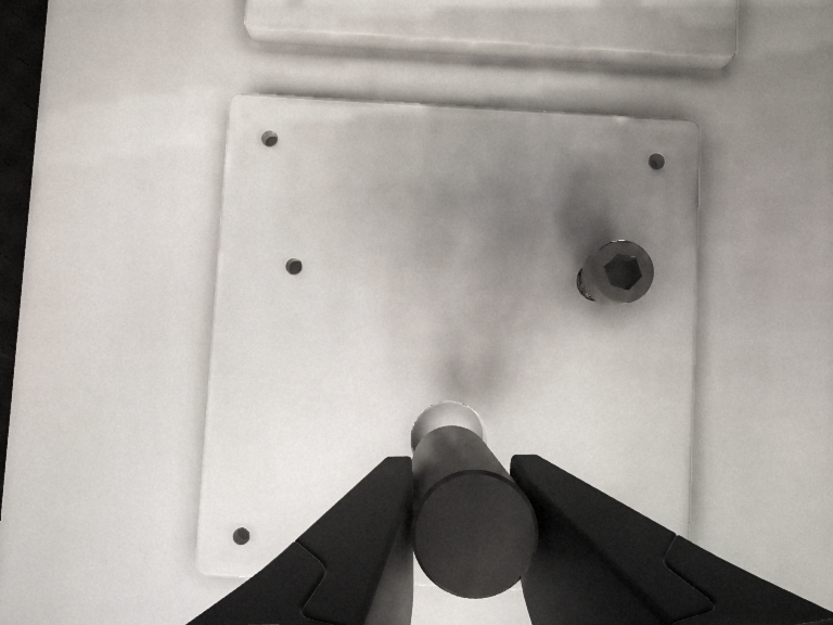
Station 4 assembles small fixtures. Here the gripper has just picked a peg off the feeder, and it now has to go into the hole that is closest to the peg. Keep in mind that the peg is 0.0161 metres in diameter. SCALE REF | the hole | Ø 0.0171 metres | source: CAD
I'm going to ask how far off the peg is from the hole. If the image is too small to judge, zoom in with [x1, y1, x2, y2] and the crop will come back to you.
[370, 370, 550, 550]
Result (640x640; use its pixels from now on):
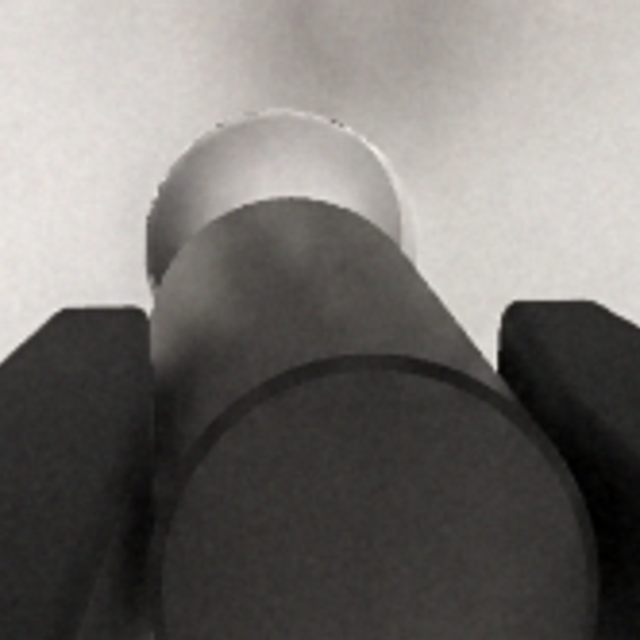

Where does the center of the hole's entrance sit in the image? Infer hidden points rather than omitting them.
(281, 247)

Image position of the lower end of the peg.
(290, 339)

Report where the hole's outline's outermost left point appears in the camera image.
(145, 247)

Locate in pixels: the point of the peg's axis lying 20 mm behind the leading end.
(316, 413)

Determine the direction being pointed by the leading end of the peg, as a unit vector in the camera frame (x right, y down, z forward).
[-0.01, 0.06, 1.00]

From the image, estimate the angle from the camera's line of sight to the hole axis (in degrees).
8°

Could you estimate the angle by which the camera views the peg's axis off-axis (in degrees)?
10°

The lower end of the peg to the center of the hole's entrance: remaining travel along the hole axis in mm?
Can't tell exactly when looking along the axis: about 10 to 26 mm. A side view would help.

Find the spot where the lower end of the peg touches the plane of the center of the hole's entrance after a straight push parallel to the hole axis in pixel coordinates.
(271, 294)

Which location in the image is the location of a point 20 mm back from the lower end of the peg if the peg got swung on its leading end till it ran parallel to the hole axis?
(321, 411)

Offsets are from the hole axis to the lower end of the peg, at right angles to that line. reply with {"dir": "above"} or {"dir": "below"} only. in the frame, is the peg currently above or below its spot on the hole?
{"dir": "below"}

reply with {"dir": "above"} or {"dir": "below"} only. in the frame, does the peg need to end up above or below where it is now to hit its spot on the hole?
{"dir": "above"}

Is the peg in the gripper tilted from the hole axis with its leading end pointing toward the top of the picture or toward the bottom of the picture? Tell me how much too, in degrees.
0°
